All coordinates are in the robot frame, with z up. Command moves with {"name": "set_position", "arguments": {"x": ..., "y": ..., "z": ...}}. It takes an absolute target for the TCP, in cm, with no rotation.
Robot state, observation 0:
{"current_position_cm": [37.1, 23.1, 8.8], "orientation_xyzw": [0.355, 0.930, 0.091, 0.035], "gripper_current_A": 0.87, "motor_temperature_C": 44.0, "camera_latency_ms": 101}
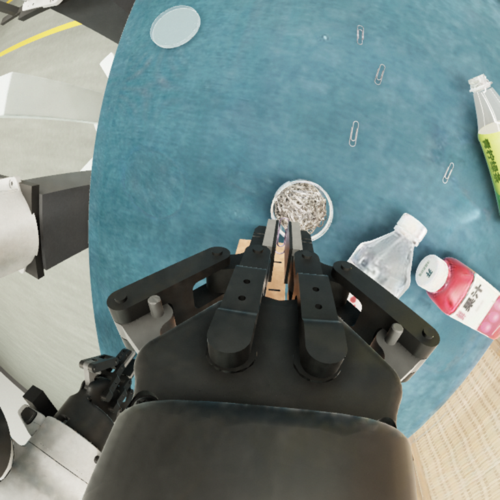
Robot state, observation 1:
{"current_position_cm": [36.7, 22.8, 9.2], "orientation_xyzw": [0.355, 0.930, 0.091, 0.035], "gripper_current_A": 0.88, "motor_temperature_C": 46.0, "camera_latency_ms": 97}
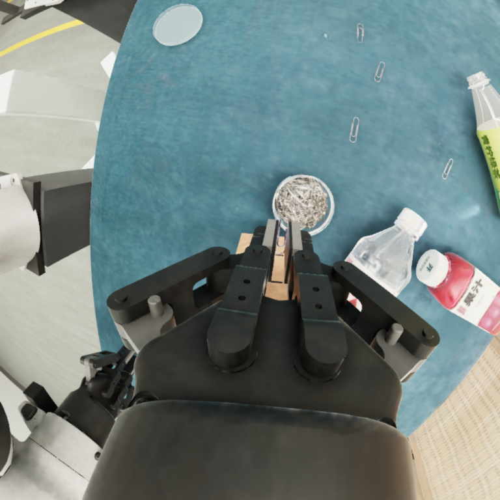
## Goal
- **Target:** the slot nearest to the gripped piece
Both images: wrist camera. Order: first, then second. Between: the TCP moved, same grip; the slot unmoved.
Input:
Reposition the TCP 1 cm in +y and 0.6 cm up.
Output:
{"name": "set_position", "arguments": {"x": 36.7, "y": 23.8, "z": 9.8}}
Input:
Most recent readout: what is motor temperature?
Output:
46.0 C
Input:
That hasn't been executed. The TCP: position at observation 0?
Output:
[37.1, 23.1, 8.8]
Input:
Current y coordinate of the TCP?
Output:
22.8 cm
